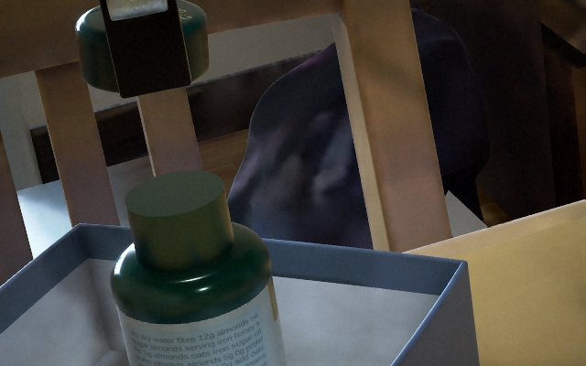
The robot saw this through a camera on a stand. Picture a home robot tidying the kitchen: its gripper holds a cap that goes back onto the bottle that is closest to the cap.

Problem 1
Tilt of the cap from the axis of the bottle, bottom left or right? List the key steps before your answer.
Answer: Bottom at (145, 70)
10 mm back along its center line: (142, 40)
If it were straight, that would be at (139, 40)
The difference has a component of 3.5 px right
At about 3.28 px/mm, that's 3.5 / 3.28 = 1.1 mm
Its upper end leans asin(1.1 / 10) = 6° that way, so its bottom points left
Answer: Left

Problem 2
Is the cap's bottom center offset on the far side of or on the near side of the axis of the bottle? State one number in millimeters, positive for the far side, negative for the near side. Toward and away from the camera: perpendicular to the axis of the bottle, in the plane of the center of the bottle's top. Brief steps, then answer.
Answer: Bottom at (145, 70), bottle at (174, 192)
Gap along the axis ≈ 34.7 mm
Pushed straight on, it lands at (166, 171)
Its miss has a component of 22.9 px to the far side
Scale that way ≈ 1.33 px/mm
Offset = 22.9 / 1.33 = 17.2 mm
Answer: +17.2

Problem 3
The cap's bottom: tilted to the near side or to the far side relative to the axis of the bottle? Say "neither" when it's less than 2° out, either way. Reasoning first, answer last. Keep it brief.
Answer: If it were straight, the cap would be seen about 69° from end-on
It's seen about 69° from end-on
Its upper end leans 69 - 69 = 0°
Answer: neither

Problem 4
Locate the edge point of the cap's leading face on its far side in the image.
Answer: (140, 49)

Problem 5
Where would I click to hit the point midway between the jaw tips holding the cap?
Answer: (153, 65)

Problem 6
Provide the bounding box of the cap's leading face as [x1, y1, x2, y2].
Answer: [81, 48, 209, 94]

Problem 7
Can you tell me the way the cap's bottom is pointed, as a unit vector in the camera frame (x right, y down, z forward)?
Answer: [0.05, 0.91, 0.42]

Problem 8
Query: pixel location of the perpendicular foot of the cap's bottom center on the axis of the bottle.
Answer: (152, 90)
